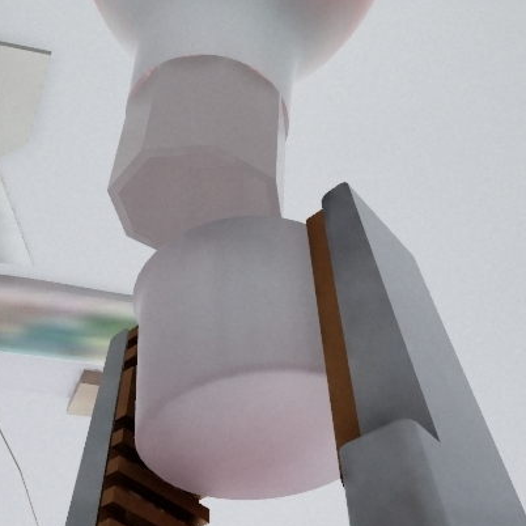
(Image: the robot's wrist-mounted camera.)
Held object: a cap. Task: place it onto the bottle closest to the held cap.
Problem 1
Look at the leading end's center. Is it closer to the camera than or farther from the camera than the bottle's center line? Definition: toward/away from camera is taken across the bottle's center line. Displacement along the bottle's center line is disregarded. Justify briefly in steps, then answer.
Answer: Leading end at [246, 301], bottle at [195, 209]
Gap along the axis ≈ 8.4 mm
Pushed straight on, it lands at [249, 254]
Its miss has a component of 40.0 px farther from the camera
Scale that way ≈ 4.57 px/mm
Offset = 40.0 / 4.57 = 8.8 mm
So: farther
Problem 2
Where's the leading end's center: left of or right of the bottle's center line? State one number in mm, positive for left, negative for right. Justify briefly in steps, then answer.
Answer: Leading end at [246, 301], bottle at [195, 209]
Gap along the axis ≈ 8.4 mm
Pushed straight on, it lands at [249, 254]
Its miss has a component of 58.0 px right
Scale that way ≈ 7.05 px/mm
Offset = 58.0 / 7.05 = 8.2 mm
So: -8.2
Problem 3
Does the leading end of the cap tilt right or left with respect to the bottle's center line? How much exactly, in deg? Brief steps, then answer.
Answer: Leading end at [246, 301]
20 mm back along its center line: [260, 427]
If it were straight, that would be at [237, 436]
The difference has a component of 21.4 px right
At about 8.32 px/mm, that's 21.4 / 8.32 = 2.6 mm
Its tail end leans asin(2.6 / 20) = 7° that way, so its leading end points left
So: left, 7°
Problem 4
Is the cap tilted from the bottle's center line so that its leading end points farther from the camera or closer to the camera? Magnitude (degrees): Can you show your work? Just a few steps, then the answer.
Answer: If it were straight, the cap would be seen about 55° from end-on
It's seen about 48° from end-on
Its tail end leans 55 - 48 = 7° closer to the camera, so its leading end points farther from the camera
So: farther, 7°
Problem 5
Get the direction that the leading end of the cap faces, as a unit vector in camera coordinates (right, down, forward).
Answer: [-0.06, -0.71, 0.70]
